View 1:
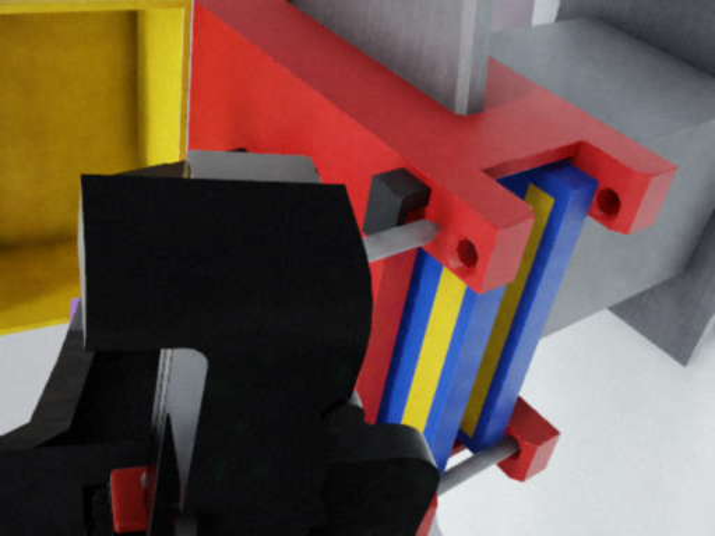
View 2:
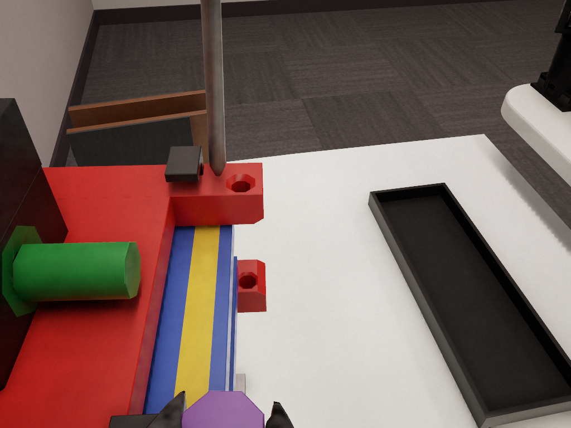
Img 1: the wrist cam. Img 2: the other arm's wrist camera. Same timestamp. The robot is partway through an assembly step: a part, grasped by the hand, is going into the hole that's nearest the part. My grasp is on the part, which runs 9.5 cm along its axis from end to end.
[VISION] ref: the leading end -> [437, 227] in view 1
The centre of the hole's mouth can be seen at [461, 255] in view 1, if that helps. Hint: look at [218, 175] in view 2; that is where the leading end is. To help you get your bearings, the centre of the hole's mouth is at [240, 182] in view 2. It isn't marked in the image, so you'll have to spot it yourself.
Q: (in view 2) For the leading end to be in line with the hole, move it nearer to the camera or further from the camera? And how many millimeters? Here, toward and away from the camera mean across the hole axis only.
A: nearer, 4.2 mm
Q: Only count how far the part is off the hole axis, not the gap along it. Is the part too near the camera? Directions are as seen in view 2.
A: No
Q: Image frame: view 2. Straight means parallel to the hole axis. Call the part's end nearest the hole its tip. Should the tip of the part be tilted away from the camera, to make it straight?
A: Yes
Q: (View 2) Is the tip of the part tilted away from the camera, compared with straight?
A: No
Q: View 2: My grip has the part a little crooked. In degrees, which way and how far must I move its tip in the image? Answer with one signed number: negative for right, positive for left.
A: -3°
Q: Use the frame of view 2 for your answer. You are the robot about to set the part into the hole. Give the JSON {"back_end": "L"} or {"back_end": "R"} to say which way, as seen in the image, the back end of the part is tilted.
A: {"back_end": "R"}
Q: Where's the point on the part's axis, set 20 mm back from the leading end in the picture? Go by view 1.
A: [381, 245]
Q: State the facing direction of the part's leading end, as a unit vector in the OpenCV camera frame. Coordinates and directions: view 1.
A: [0.75, -0.25, 0.62]
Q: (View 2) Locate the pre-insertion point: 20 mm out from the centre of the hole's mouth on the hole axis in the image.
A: [237, 139]
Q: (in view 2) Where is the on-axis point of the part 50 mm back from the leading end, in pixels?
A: [212, 49]
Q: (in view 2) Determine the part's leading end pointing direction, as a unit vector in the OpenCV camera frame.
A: [-0.05, 0.77, 0.63]
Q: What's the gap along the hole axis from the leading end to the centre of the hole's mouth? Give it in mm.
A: 1.4 mm
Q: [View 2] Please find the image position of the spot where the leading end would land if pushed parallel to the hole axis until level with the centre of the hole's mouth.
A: [218, 178]
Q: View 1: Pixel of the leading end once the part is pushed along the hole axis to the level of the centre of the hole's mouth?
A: [441, 225]
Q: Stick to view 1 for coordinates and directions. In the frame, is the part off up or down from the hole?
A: up
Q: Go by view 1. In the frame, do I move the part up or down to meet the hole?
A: down
